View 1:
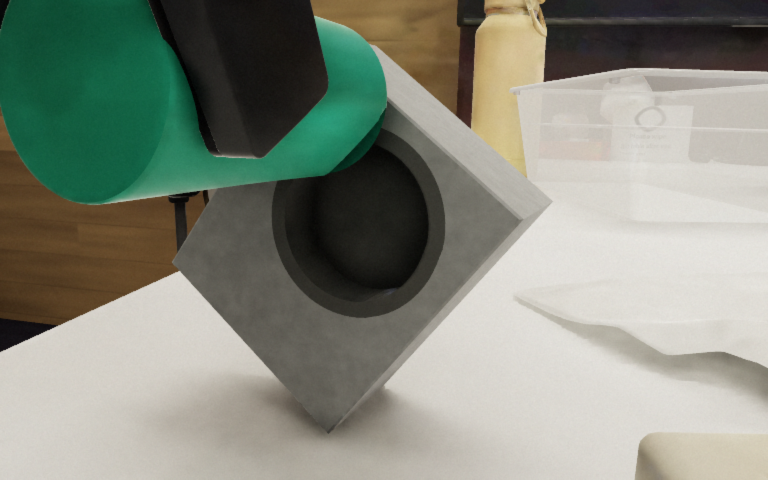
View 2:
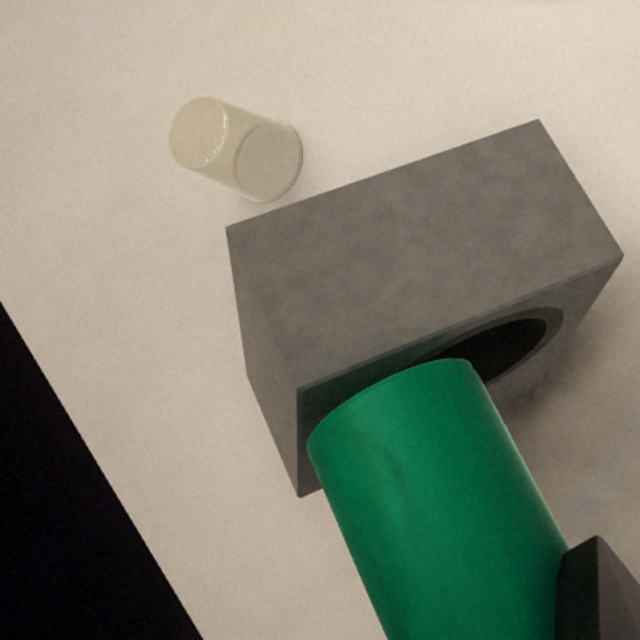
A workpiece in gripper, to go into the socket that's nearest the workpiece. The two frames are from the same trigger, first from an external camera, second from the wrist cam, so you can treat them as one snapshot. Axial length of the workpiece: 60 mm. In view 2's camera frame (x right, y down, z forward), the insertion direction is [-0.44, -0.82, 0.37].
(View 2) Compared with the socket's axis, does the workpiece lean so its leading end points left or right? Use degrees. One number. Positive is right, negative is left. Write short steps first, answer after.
Leading end at (390, 405)
30 mm back along its center line: (472, 576)
If it were straight, that would be at (472, 576)
The difference has a component of 0.7 px right
At about 6.54 px/mm, that's 0.7 / 6.54 = 0.1 mm
Its tail end leans asin(0.1 / 30) = 0° that way
=> 0
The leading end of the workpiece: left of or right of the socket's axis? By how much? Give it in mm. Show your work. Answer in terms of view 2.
Leading end at (390, 405), socket at (463, 369)
Gap along the axis ≈ 5.5 mm
Pushed straight in, it lands at (376, 376)
Its miss has a component of 80.7 px left
Scale that way ≈ 5.56 px/mm
Offset = 80.7 / 5.56 = 14.5 mm
=> 14.5 mm left
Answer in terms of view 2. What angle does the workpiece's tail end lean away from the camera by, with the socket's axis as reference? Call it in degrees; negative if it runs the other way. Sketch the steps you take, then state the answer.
If it were straight, the workpiece would be seen about 75° from end-on
It's seen about 74° from end-on
Its tail end leans 75 - 74 = 1° towards the camera, so its leading end points away from the camera
=> -1
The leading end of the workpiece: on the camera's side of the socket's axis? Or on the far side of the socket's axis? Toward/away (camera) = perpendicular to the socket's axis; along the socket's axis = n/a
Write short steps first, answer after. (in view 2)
View 2: leading end at (390, 405), socket at (463, 369)
View 1: leading end at (322, 100), socket at (352, 223)
Let g be the gap along the axis, d the offset away from view 2's camera, and s the offset to the right in view 2
s ≈ -14.5 mm
In view 2 it looks -0.5 mm out along the axis: 0.97 g + 0.25 d + 0.01 s = -0.5
In view 1 it looks -26.6 mm across the axis (down is positive): 0.74 d + 0.68 s = -26.6
Solving: g = 5.5 mm, d = -22.6 mm
=> camera's side
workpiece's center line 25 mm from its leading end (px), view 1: (248, 93)
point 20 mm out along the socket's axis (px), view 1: (303, 237)
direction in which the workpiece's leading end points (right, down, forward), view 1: [0.42, -0.15, 0.89]
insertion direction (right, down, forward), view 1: [0.43, -0.17, 0.89]
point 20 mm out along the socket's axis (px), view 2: (513, 464)
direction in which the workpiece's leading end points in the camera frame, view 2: [-0.44, -0.81, 0.39]
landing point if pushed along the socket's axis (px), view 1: (335, 101)
